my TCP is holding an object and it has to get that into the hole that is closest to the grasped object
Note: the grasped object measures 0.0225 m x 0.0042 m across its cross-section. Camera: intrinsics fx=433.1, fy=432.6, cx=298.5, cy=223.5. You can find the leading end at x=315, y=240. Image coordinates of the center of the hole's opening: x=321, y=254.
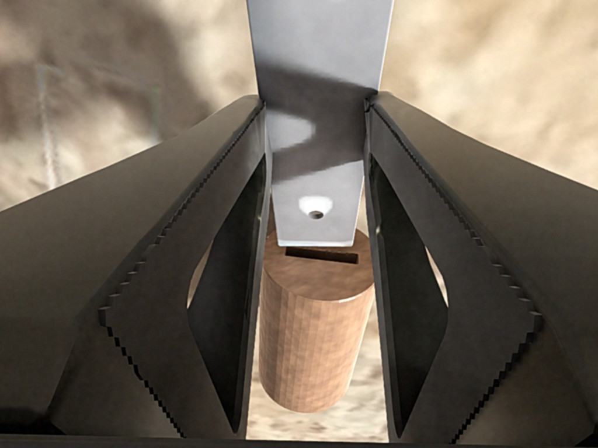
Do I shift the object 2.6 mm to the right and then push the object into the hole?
Not yet. Swing the object's rear end 2.9° to the right and 18.6° away from the viewer, pivoting on its leading end. Turn it 4.8° clockwise, as seen from its rear end. Then make that move, and slide it straight in.
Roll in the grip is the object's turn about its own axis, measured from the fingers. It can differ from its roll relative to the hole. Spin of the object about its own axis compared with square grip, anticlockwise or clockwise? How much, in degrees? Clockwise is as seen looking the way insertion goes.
Anticlockwise, 0.3°
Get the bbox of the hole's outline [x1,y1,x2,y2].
[284, 245, 358, 264]
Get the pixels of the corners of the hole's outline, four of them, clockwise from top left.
x=285, y=245, x=358, y=253, x=358, y=264, x=284, y=255
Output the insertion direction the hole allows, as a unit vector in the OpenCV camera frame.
[-0.07, 0.76, 0.64]
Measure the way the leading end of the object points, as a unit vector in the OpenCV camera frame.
[0.02, 0.53, 0.85]
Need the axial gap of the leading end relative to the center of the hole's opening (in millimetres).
5.5 mm
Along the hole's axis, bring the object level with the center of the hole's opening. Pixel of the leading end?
x=313, y=253
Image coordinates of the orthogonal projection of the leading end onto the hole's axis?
x=323, y=241
